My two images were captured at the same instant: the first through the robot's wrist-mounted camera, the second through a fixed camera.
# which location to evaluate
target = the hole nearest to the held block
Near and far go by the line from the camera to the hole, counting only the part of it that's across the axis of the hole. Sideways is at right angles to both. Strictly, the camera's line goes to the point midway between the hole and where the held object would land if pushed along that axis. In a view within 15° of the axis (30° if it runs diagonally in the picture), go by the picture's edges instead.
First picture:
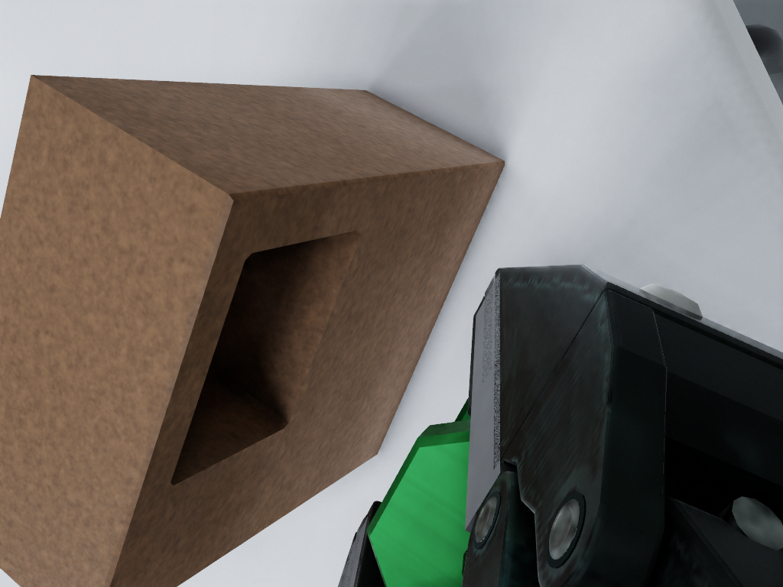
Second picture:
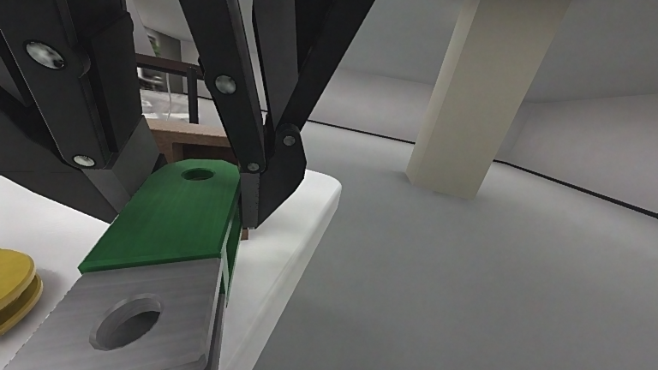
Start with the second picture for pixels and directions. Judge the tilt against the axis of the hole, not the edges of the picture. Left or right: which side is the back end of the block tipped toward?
Left

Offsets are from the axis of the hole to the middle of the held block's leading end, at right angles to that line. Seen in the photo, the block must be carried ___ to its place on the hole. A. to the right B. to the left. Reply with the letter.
B

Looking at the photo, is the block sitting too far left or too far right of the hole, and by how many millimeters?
Too far right, 2.5 mm

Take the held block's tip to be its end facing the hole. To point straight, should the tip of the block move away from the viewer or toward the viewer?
away

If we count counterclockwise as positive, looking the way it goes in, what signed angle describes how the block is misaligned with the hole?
4°

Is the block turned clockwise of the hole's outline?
No.
